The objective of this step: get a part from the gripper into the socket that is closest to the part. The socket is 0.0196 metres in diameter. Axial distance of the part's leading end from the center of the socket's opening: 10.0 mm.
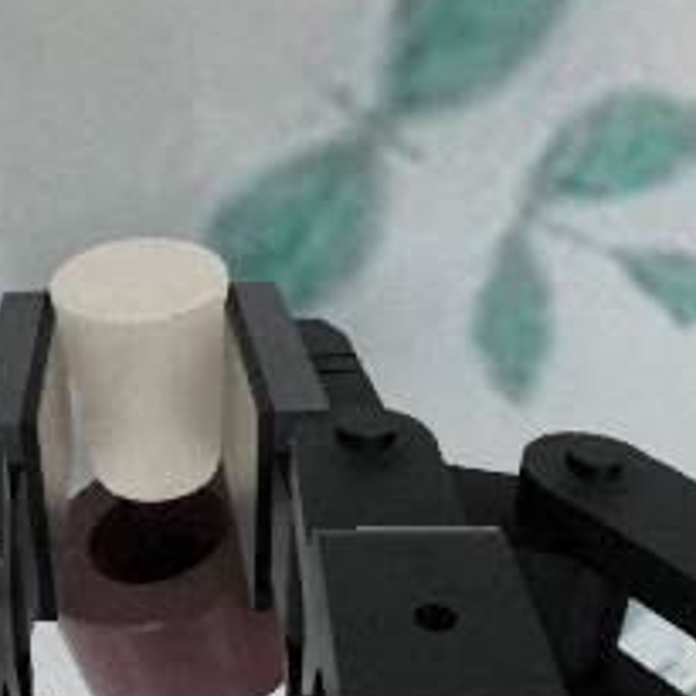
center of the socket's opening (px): x=157, y=531
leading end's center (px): x=156, y=462
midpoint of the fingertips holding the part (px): x=143, y=384
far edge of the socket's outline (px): x=143, y=489
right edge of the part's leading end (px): x=217, y=450
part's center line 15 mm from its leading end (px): x=146, y=362
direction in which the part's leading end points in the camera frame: [0.09, 0.77, 0.64]
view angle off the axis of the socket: 51.6 deg
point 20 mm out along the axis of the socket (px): x=113, y=409
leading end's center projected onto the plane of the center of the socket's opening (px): x=176, y=521
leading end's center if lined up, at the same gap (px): x=136, y=472
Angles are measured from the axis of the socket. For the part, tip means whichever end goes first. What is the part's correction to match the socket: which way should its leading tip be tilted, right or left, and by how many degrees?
Right, 10.6 degrees
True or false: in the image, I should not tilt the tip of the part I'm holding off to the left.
True
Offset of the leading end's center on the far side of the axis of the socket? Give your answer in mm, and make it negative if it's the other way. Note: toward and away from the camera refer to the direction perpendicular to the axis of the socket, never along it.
1
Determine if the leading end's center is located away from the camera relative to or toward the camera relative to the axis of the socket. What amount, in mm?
1 mm away
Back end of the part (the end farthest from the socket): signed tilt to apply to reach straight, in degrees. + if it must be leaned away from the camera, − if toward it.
3.7°
